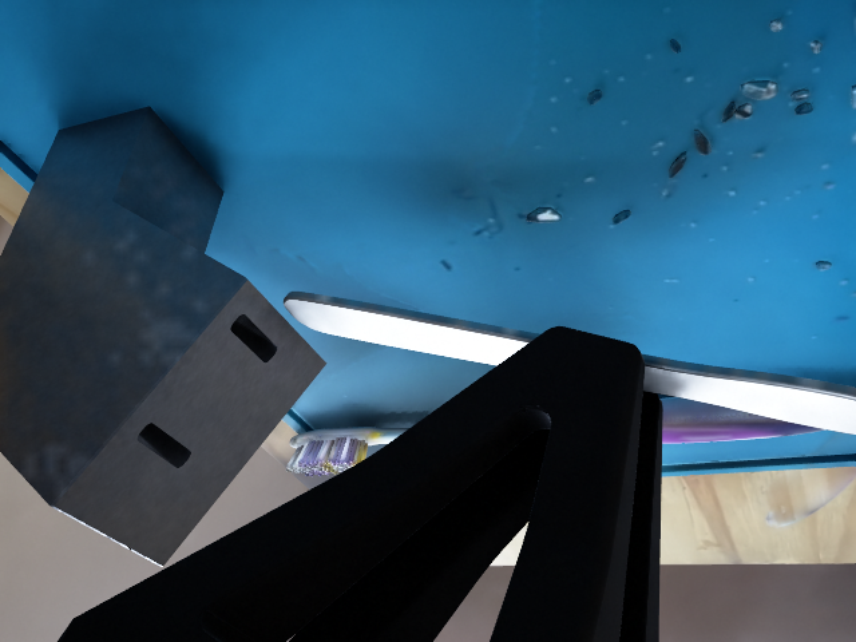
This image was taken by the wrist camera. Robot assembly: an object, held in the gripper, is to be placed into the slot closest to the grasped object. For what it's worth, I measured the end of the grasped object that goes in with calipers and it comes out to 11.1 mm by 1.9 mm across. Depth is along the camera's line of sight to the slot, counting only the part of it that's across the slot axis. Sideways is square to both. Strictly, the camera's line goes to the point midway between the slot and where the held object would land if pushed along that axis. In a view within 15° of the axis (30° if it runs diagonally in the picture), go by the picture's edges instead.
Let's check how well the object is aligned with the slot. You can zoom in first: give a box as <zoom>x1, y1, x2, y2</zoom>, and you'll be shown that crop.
<zoom>150, 190, 460, 500</zoom>
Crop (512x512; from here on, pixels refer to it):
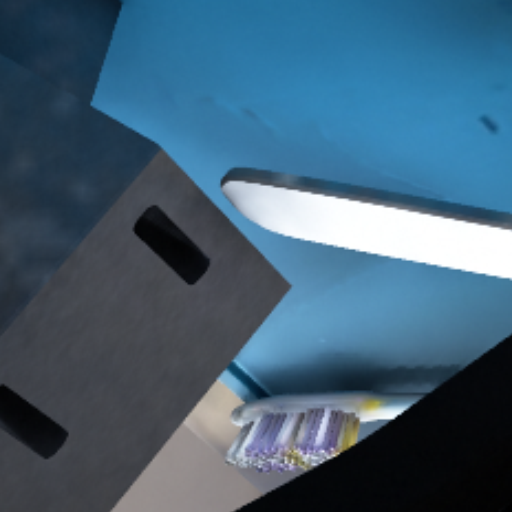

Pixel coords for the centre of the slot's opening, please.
(173, 246)

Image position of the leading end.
(230, 195)

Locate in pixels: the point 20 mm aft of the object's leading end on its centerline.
(364, 219)

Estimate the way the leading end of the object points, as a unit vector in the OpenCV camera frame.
[-0.79, -0.14, 0.59]

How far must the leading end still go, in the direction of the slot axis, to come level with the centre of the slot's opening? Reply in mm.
4 mm

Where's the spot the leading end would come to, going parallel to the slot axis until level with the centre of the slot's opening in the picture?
(211, 184)

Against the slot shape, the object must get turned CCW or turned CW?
CCW

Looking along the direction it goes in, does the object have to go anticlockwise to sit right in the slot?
Yes

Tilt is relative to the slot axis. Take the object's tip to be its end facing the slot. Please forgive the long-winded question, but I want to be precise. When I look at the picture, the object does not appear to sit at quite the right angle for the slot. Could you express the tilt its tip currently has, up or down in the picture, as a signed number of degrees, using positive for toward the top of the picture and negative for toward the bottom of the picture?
-13.9°

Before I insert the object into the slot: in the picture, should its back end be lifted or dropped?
Dropped
